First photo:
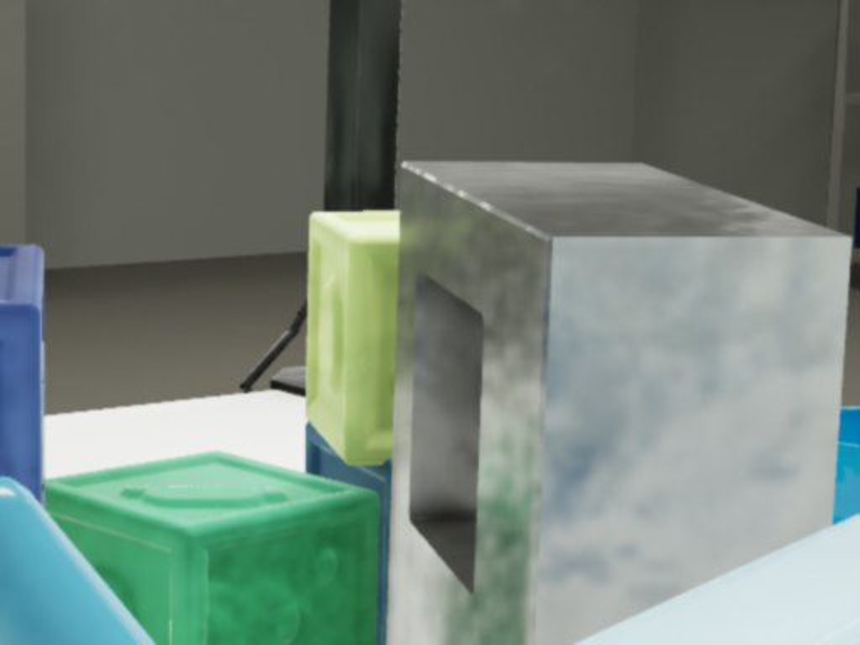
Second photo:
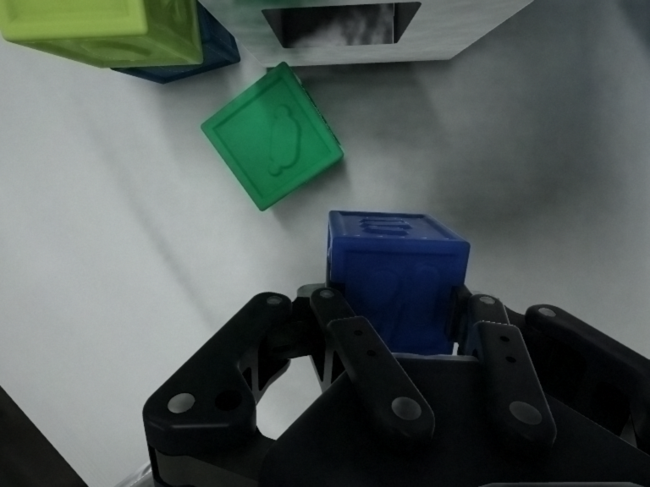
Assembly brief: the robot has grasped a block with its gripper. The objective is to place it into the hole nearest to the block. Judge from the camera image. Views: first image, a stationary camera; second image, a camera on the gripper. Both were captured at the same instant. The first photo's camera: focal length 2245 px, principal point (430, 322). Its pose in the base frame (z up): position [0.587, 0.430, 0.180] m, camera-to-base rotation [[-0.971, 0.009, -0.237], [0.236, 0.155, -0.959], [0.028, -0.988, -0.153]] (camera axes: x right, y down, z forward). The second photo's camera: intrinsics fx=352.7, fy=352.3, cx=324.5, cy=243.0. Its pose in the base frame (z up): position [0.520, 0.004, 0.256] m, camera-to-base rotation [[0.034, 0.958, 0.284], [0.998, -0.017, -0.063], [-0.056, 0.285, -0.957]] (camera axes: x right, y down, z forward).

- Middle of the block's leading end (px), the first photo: (43, 415)
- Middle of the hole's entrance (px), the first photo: (443, 424)
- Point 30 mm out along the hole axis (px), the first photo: (296, 427)
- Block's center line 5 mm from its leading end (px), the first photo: (15, 415)
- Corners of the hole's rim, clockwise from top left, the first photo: (416, 268), (484, 315), (473, 597), (408, 520)
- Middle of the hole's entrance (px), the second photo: (340, 29)
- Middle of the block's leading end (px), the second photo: (389, 223)
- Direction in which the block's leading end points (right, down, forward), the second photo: [0.05, -0.96, -0.29]
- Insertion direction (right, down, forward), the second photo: [-0.03, -0.96, -0.28]
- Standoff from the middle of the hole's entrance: 81 mm
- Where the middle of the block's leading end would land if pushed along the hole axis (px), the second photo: (393, 20)
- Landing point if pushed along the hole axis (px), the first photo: (471, 407)
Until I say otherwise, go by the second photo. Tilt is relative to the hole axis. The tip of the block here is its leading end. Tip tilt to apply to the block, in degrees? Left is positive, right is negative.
+5°
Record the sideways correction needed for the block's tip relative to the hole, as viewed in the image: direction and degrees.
Left, 5°
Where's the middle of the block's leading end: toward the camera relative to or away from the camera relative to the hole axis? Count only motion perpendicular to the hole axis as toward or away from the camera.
Toward
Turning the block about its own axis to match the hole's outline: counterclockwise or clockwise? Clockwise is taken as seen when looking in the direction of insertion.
Counterclockwise
